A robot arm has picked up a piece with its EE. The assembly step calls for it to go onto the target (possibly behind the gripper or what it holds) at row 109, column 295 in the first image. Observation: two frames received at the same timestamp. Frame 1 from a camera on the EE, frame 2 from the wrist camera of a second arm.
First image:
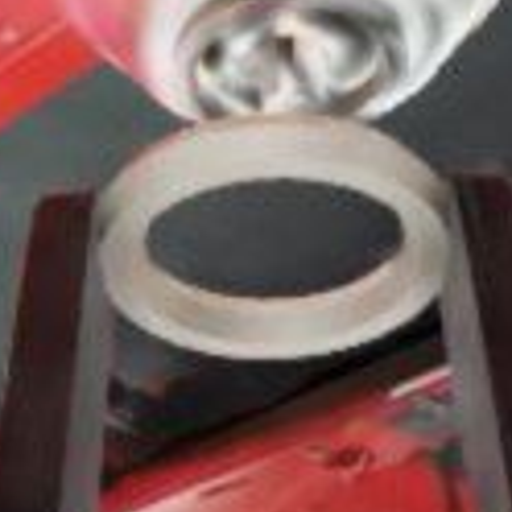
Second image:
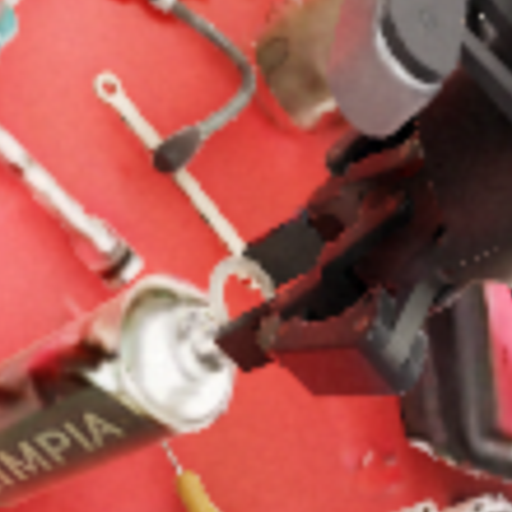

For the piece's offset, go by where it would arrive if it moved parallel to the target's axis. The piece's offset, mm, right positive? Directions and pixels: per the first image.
-3.4 mm
